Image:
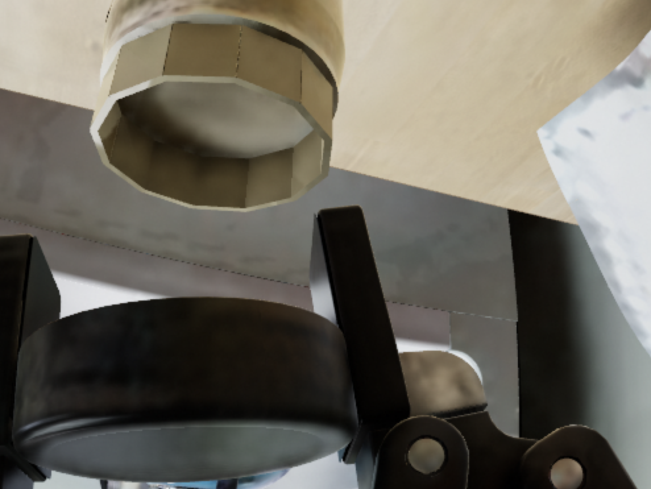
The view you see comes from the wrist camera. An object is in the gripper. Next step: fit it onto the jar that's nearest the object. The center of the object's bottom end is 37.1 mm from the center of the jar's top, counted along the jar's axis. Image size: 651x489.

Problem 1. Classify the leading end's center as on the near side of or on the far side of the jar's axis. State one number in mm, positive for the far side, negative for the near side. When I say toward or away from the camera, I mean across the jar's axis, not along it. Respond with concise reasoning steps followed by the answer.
Leading end at (182,360), jar at (210,153)
Gap along the axis ≈ 37.1 mm
Pushed straight on, it lands at (211,154)
Its miss has a component of 0.9 px to the far side
Scale that way ≈ 3.09 px/mm
Offset = 0.9 / 3.09 = 0.3 mm
So: +0.3

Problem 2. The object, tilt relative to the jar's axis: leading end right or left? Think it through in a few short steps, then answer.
Leading end at (182,360)
10 mm back along its center line: (185,423)
If it were straight, that would be at (172,424)
The difference has a component of 12.3 px right
At about 6.94 px/mm, that's 12.3 / 6.94 = 1.8 mm
Its rear end leans asin(1.8 / 10) = 10° that way, so its leading end points left
So: Left

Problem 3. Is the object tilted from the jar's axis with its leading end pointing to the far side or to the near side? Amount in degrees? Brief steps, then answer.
Leading end at (182,360)
10 mm back along its center line: (185,423)
If it were straight, that would be at (172,424)
The difference has a component of 1.2 px to the near side
At about 1.08 px/mm, that's 1.2 / 1.08 = 1.1 mm
Its rear end leans asin(1.1 / 10) = 6° that way, so its leading end points to the far side
So: Far side, 6 degrees
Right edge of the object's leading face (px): (339,352)
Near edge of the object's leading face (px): (189,287)
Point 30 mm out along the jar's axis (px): (187,315)
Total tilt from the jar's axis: 12 degrees
